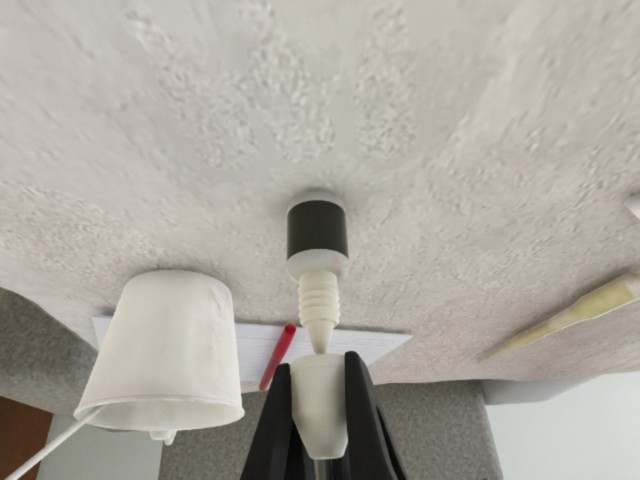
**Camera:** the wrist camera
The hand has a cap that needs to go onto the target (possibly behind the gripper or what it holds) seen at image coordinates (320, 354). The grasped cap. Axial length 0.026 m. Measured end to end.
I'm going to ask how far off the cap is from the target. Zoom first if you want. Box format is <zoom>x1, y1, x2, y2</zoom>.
<zoom>260, 320, 420, 480</zoom>
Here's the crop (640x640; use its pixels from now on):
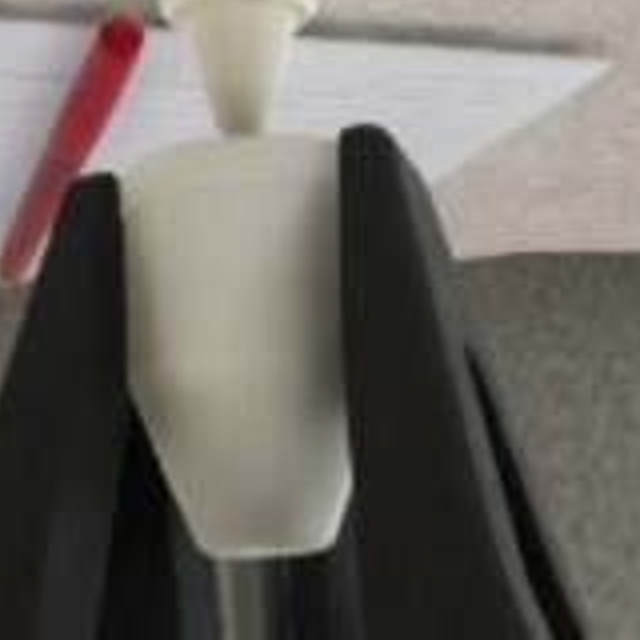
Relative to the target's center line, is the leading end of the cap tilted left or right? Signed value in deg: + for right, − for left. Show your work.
Leading end at (247, 172)
20 mm back along its center line: (262, 460)
If it were straight, that would be at (264, 459)
The difference has a component of 2.4 px left
At about 14.37 px/mm, that's 2.4 / 14.37 = 0.2 mm
Its tail end leans asin(0.2 / 20) = 1° that way, so its leading end points right
So: 1
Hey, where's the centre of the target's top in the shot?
(243, 136)
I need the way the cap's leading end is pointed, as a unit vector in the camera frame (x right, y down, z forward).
[-0.05, -0.85, 0.53]
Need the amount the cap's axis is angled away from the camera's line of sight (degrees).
75
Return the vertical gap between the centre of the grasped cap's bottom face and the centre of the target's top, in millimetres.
3.2
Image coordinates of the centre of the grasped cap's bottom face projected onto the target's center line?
(245, 178)
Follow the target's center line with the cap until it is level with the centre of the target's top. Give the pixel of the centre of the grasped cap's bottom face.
(244, 129)
